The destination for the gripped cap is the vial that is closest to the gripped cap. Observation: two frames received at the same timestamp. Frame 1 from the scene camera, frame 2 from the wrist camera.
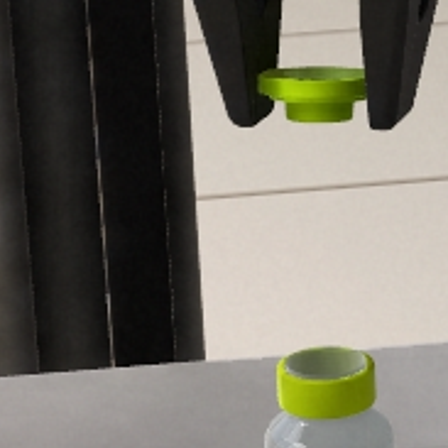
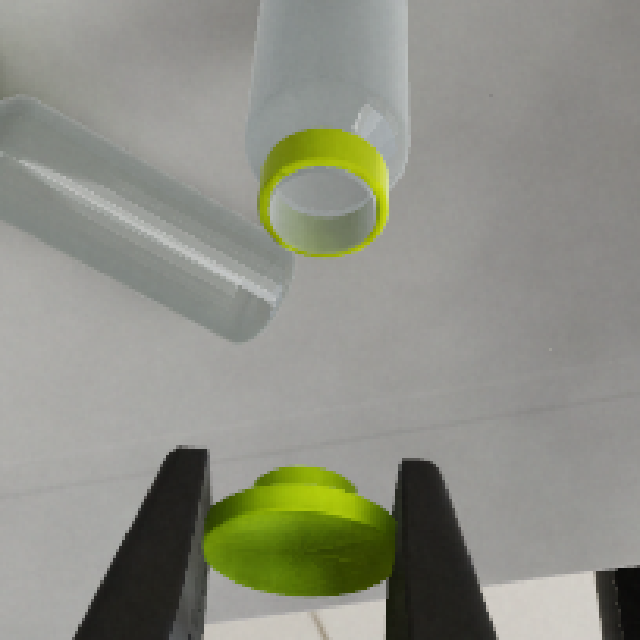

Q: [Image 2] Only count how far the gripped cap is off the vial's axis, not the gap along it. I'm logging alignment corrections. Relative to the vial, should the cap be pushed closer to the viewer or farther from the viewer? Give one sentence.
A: It should be pushed closer to the viewer.

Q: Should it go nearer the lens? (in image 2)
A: Yes

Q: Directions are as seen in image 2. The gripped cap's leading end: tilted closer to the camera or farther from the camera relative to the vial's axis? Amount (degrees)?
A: closer, 11°
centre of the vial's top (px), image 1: (325, 363)
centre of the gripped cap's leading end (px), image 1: (319, 119)
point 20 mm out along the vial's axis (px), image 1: (320, 232)
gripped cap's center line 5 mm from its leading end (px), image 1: (319, 83)
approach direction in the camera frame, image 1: [0.04, 0.92, 0.39]
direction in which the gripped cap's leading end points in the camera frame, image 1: [0.00, 0.98, 0.21]
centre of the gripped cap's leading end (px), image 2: (305, 490)
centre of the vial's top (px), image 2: (322, 211)
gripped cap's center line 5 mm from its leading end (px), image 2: (302, 541)
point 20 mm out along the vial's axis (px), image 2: (314, 343)
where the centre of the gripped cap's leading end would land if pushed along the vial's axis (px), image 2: (321, 230)
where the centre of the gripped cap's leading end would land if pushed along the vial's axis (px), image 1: (329, 356)

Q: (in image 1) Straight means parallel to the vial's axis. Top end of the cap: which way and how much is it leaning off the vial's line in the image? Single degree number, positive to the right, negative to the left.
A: 2°

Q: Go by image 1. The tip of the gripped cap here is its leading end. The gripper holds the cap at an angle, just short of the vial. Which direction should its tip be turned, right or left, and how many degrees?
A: Right, 2 degrees
